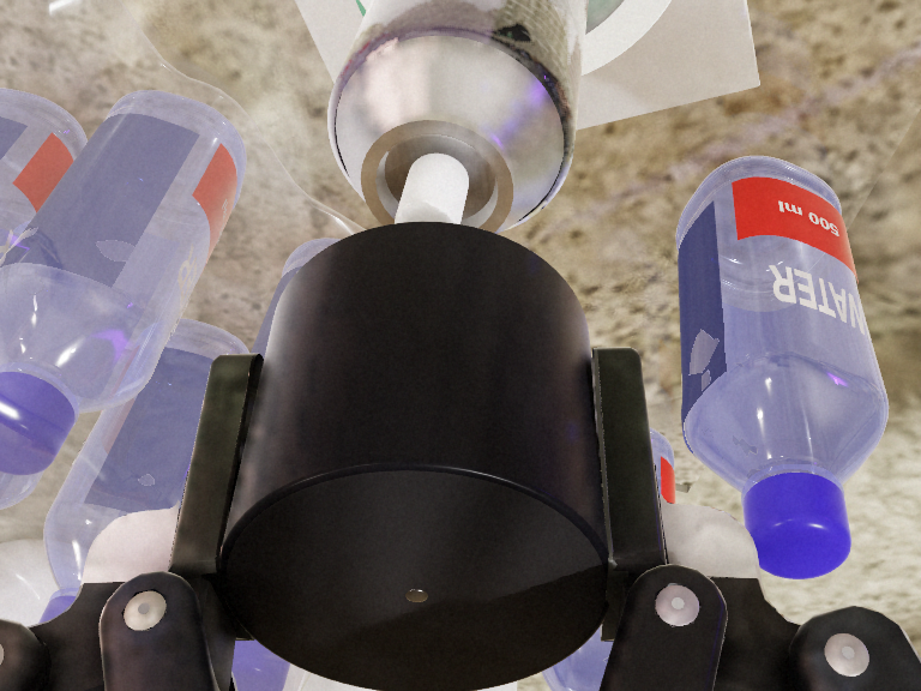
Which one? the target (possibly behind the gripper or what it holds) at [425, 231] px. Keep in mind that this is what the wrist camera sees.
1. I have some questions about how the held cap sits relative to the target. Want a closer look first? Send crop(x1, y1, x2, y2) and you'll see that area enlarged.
crop(180, 110, 650, 580)
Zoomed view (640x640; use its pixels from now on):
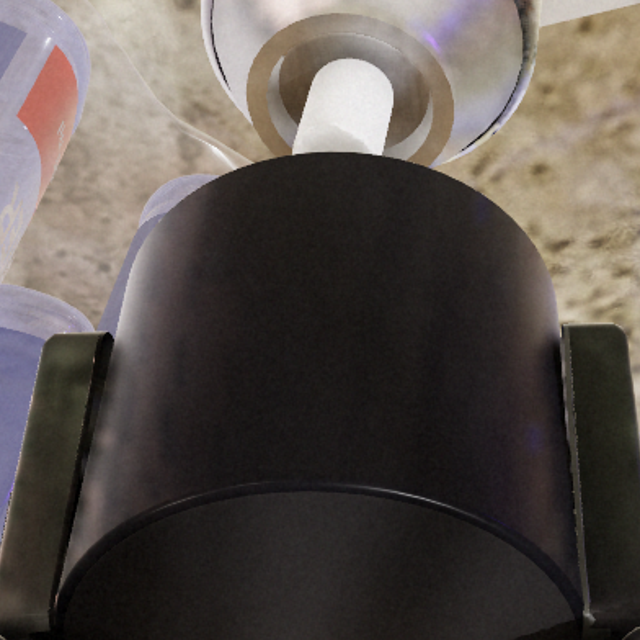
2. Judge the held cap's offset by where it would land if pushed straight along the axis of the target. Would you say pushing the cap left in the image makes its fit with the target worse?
No
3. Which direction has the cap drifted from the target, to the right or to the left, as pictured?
It has drifted to the right.
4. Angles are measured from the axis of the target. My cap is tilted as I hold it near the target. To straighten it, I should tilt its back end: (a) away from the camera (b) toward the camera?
a
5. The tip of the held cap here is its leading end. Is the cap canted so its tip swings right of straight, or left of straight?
Left
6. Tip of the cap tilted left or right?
Left
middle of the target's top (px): [334, 165]
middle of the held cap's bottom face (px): [341, 326]
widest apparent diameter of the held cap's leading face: 432 px
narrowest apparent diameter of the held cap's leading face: 318 px
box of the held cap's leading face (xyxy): [127, 149, 557, 470]
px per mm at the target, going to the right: 7.4
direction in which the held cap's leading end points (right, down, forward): [0.02, -0.67, 0.74]
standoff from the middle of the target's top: 30.9 mm
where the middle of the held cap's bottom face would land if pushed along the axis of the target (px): [375, 170]
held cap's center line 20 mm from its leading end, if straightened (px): [314, 450]
